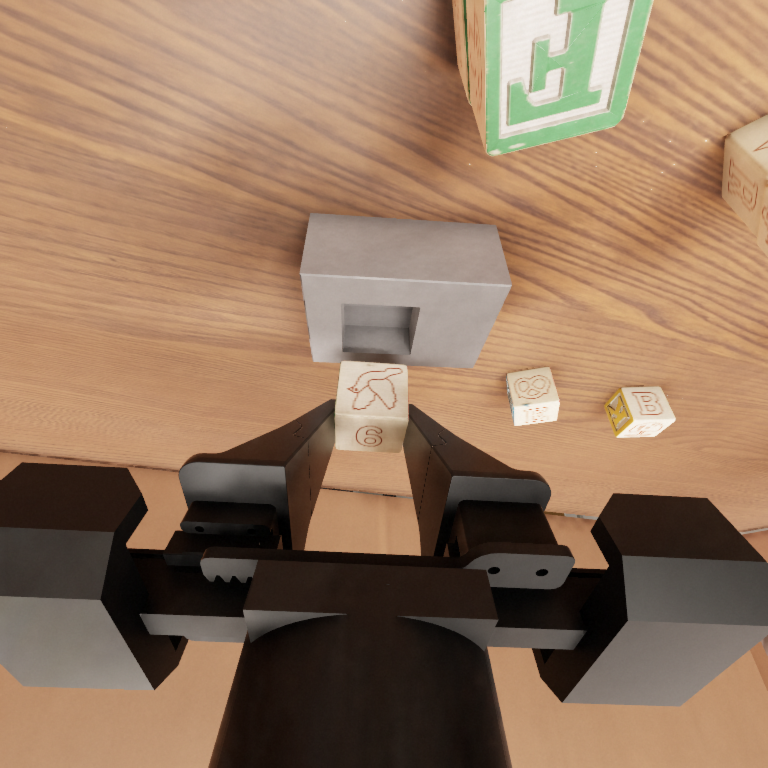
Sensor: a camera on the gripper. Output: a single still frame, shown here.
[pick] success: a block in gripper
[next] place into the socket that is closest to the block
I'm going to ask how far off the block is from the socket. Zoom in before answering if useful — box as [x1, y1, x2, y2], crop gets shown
[250, 250, 490, 490]
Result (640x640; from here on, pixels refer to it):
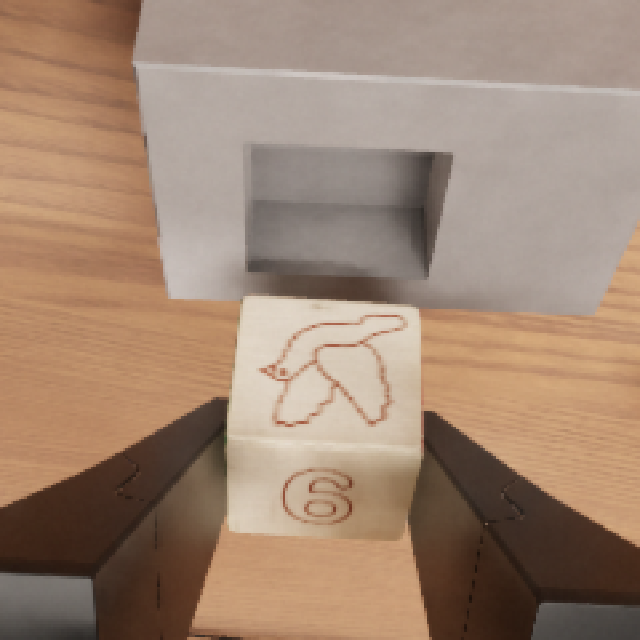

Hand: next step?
Swing the block's rear end 4.9° farther from the camera, pivoting on its leading end. Move the block 3 mm right and 17 mm closer to the camera. Then guide it straight in.

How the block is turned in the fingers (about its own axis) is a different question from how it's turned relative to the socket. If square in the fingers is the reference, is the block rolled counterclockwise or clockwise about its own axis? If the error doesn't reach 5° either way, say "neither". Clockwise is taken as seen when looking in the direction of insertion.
neither

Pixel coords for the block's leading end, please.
x=326, y=351

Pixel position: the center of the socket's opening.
x=342, y=217

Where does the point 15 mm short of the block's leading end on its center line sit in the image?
x=323, y=420

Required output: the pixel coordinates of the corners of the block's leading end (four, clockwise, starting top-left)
x=241, y=290, x=420, y=302, x=400, y=403, x=243, y=393

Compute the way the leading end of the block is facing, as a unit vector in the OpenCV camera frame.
[0.02, -0.79, 0.61]

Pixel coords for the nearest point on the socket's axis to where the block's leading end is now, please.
x=342, y=293

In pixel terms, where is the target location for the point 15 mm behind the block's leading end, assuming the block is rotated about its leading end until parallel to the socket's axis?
x=325, y=424

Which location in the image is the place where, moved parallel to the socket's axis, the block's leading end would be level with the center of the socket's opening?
x=328, y=278
